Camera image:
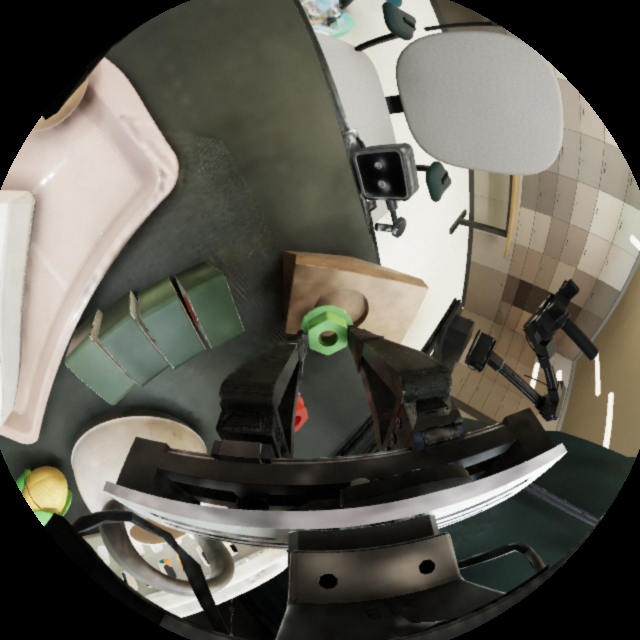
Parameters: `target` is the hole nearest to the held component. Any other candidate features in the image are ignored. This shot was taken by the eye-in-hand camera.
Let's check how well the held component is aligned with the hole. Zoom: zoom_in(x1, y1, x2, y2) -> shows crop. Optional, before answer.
zoom_in(250, 240, 410, 400)
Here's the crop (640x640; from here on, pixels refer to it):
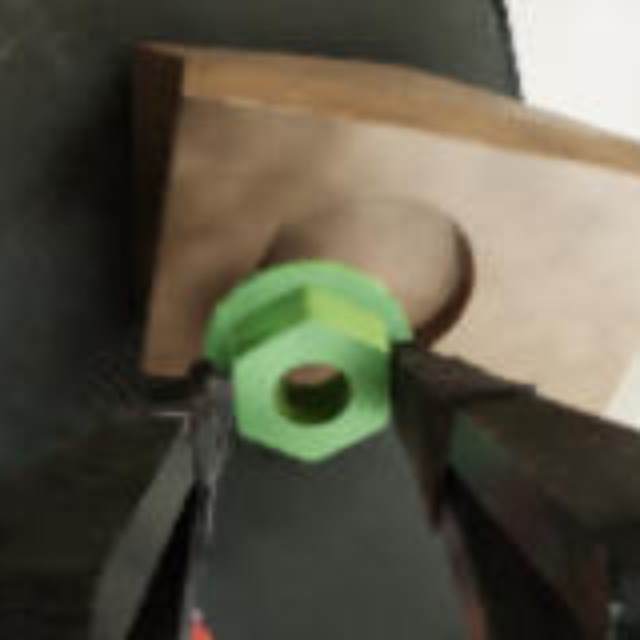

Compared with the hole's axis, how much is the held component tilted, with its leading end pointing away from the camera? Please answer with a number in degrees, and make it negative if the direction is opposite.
6
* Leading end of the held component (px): (306, 349)
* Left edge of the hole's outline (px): (256, 299)
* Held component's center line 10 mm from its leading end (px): (310, 383)
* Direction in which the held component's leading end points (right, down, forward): [-0.04, -0.52, 0.85]
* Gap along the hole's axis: 16.0 mm
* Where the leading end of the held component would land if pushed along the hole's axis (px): (301, 291)
